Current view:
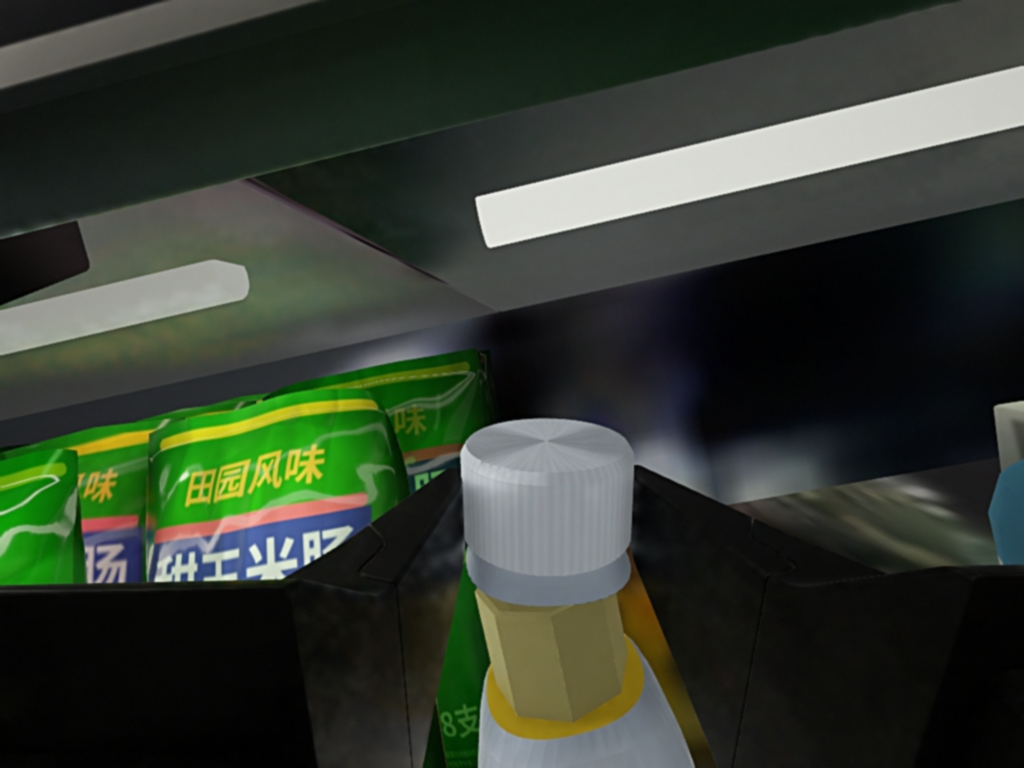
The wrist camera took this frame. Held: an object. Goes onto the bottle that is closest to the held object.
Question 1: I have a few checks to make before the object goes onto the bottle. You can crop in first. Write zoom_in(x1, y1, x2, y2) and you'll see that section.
zoom_in(430, 360, 730, 660)
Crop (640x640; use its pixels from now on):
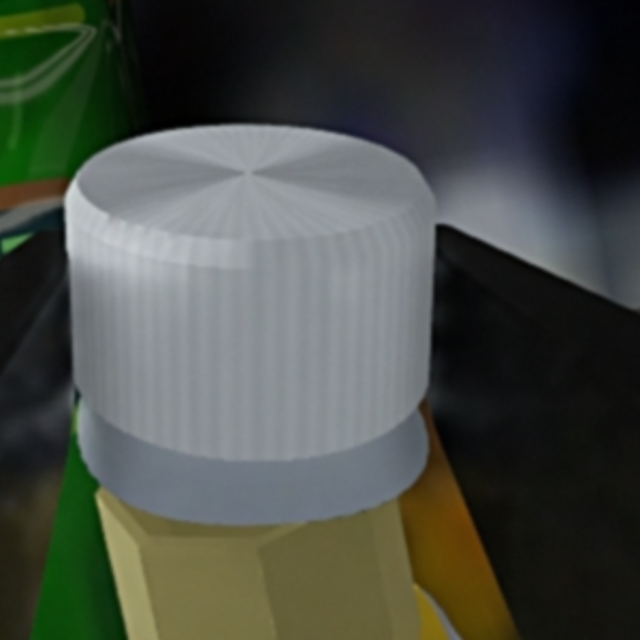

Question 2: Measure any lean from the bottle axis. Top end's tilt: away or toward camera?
toward

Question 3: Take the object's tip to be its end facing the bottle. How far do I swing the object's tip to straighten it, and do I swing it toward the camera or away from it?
7°, toward the camera

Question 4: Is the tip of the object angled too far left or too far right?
Too far left

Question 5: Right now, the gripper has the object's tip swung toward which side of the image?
Left

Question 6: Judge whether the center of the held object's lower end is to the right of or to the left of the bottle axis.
right

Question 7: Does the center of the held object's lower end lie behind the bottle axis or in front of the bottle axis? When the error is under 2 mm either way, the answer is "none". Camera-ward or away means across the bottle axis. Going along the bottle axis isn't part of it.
none
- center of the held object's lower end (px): [247, 410]
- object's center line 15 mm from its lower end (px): [248, 278]
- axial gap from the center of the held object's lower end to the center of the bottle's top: 5.6 mm
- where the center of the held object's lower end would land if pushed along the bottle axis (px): [258, 459]
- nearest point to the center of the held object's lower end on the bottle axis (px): [230, 411]
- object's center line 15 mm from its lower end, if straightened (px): [219, 275]
